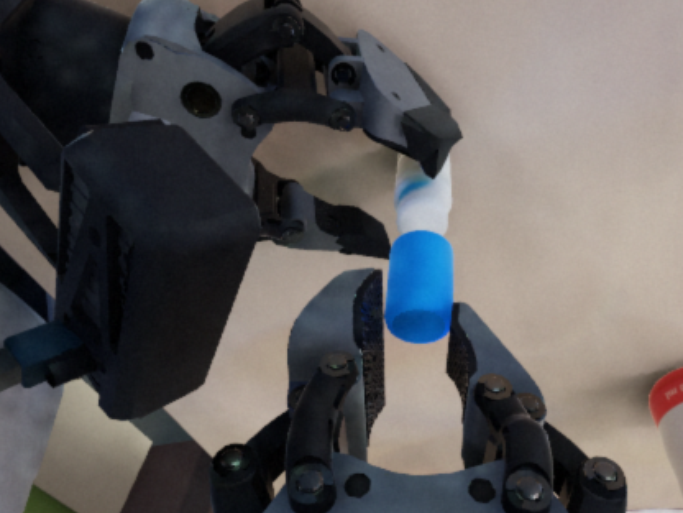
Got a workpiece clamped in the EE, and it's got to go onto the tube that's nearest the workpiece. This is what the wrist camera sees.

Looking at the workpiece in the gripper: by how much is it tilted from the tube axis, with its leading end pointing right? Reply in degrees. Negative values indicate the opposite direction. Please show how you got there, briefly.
Leading end at (421, 253)
30 mm back along its center line: (419, 313)
If it were straight, that would be at (420, 306)
The difference has a component of 0.9 px left
At about 2.87 px/mm, that's 0.9 / 2.87 = 0.3 mm
Its rear end leans asin(0.3 / 30) = 1° that way, so its leading end points right
So: 1

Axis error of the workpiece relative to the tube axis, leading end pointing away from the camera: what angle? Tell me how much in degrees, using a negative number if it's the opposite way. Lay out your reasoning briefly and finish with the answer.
If it were straight, the workpiece would be seen about 37° from end-on
It's seen about 44° from end-on
Its rear end leans 44 - 37 = 7° farther from the camera, so its leading end points closer to the camera
So: -7

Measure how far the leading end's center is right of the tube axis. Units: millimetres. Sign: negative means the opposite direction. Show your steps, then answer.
Leading end at (421, 253), tube at (422, 224)
Gap along the axis ≈ 20.9 mm
Pushed straight on, it lands at (422, 223)
Its miss has a component of 0.4 px right
Scale that way ≈ 2.38 px/mm
Offset = 0.4 / 2.38 = 0.2 mm
So: 0.2
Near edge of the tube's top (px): (422, 202)
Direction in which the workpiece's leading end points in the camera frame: [0.06, -0.74, 0.67]
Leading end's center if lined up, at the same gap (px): (421, 254)
